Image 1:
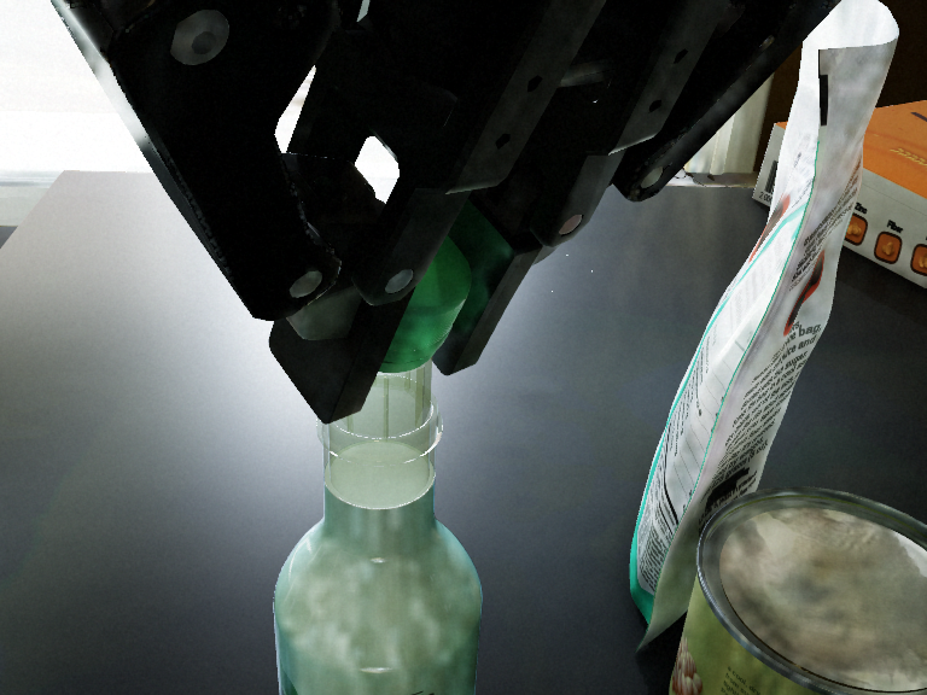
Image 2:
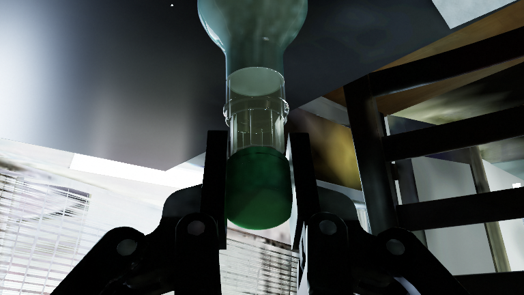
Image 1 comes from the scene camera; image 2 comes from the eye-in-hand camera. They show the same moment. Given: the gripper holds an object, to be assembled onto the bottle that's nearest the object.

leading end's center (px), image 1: (378, 320)
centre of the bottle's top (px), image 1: (380, 349)
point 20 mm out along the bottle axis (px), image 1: (380, 258)
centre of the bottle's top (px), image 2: (257, 154)
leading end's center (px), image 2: (257, 170)
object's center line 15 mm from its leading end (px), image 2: (258, 201)
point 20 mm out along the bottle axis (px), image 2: (259, 206)
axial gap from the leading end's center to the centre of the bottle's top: 6.4 mm
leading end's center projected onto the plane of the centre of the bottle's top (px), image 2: (257, 154)
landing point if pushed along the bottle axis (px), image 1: (378, 348)

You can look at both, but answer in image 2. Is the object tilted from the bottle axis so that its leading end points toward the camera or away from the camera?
away

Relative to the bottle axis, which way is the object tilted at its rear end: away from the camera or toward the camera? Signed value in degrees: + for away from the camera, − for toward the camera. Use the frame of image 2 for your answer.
-26

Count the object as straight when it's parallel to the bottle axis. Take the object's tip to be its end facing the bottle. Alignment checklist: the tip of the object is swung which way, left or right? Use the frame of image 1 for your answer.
left

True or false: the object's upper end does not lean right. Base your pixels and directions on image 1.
false
